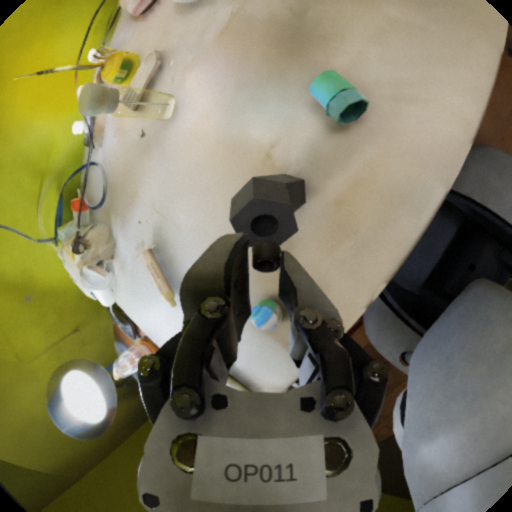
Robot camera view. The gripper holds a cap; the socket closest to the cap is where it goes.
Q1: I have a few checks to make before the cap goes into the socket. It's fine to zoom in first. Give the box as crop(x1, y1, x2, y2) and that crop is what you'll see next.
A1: crop(210, 180, 310, 280)
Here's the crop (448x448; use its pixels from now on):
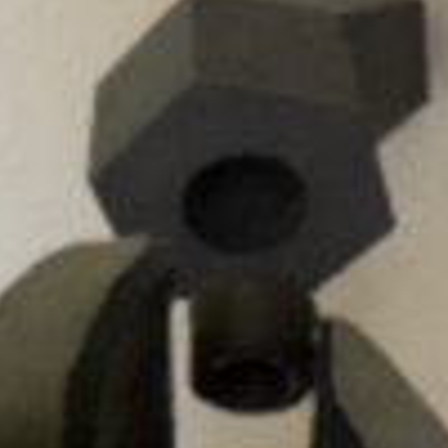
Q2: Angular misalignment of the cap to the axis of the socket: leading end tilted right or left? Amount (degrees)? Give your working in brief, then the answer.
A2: Leading end at (252, 311)
10 mm back along its center line: (250, 376)
If it were straight, that would be at (257, 369)
The difference has a component of 7.3 px left
At about 8.39 px/mm, that's 7.3 / 8.39 = 0.9 mm
Its rear end leans asin(0.9 / 10) = 5° that way, so its leading end points right
Answer: 5° right
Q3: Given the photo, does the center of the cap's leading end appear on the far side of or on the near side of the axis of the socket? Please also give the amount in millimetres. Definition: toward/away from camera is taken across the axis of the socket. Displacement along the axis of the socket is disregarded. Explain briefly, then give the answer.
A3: Leading end at (252, 311), socket at (245, 206)
Gap along the axis ≈ 14.8 mm
Pushed straight in, it lands at (245, 235)
Its miss has a component of 28.9 px to the far side
Scale that way ≈ 5.78 px/mm
Offset = 28.9 / 5.78 = 5.0 mm
Answer: 5.0 mm to the far side
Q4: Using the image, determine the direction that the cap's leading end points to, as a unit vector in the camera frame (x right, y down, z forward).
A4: [0.05, -0.80, 0.60]
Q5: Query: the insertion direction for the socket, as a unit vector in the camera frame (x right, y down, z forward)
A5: [-0.03, -0.71, 0.70]
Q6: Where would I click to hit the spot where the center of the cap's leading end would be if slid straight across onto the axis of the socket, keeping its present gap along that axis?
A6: (252, 281)
